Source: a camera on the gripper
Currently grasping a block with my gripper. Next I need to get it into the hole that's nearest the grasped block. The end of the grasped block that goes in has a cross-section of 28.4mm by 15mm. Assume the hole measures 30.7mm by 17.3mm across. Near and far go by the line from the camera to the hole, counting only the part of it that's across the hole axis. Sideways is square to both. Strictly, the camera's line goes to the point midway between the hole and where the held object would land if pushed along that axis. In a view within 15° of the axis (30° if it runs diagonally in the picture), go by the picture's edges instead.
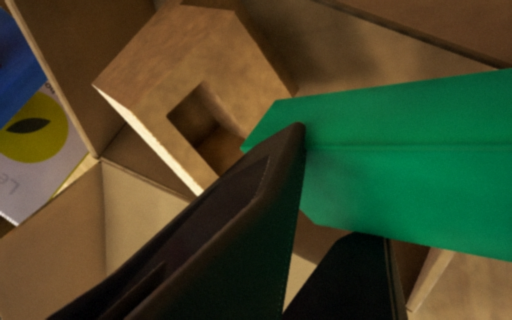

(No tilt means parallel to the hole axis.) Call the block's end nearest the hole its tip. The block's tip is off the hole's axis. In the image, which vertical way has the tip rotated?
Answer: Down
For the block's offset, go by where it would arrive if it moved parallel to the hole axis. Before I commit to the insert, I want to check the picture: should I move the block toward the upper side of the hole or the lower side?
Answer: Move it toward the lower side in the picture.
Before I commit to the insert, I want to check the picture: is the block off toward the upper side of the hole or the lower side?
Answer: It's off toward the upper side in the picture.
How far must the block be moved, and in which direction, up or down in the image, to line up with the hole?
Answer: 2.9 mm down
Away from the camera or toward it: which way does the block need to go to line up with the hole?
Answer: away
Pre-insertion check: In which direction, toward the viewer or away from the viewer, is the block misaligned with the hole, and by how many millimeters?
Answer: Toward the viewer, 7.5 mm
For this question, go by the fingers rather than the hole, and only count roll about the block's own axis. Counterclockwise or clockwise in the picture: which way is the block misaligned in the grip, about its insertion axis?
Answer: counterclockwise
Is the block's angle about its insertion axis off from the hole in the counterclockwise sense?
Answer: Yes.
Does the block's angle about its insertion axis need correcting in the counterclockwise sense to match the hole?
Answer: No.
